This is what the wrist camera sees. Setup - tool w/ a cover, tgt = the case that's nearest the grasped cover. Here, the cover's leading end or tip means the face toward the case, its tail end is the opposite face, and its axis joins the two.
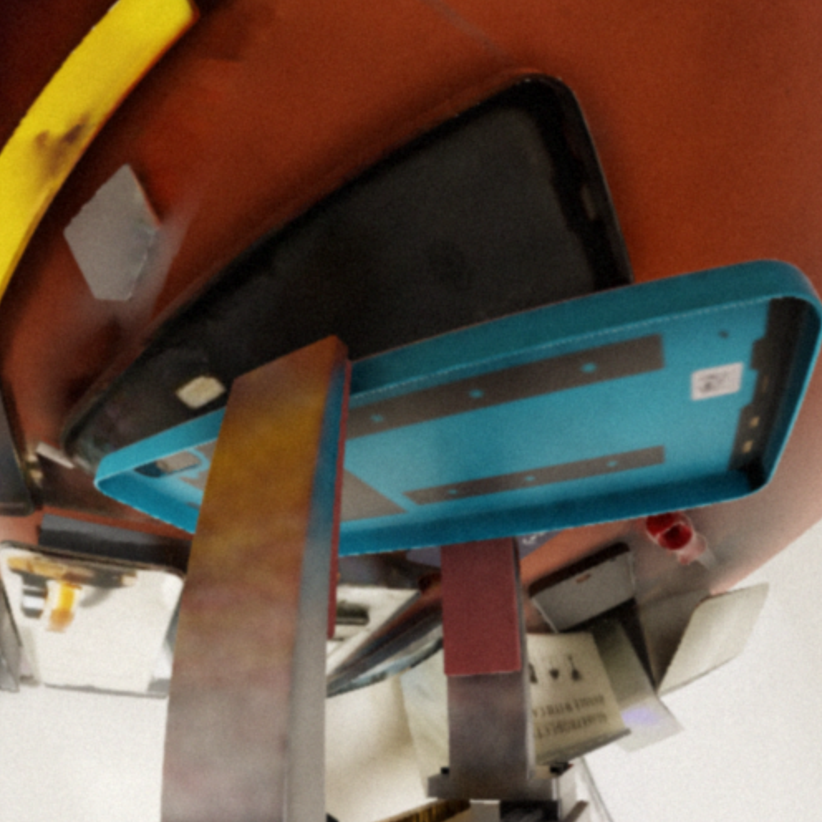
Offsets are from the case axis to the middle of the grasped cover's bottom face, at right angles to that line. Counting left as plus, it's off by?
-11.3 mm
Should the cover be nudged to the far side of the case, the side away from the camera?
No
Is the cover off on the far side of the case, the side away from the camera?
Yes
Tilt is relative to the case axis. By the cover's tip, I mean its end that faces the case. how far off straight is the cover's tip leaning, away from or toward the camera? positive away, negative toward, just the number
-11°
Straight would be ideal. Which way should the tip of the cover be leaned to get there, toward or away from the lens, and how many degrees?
Away from the lens, 11°
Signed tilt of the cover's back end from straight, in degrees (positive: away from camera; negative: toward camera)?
+11°
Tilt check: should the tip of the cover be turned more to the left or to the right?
left
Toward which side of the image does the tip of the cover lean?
Right
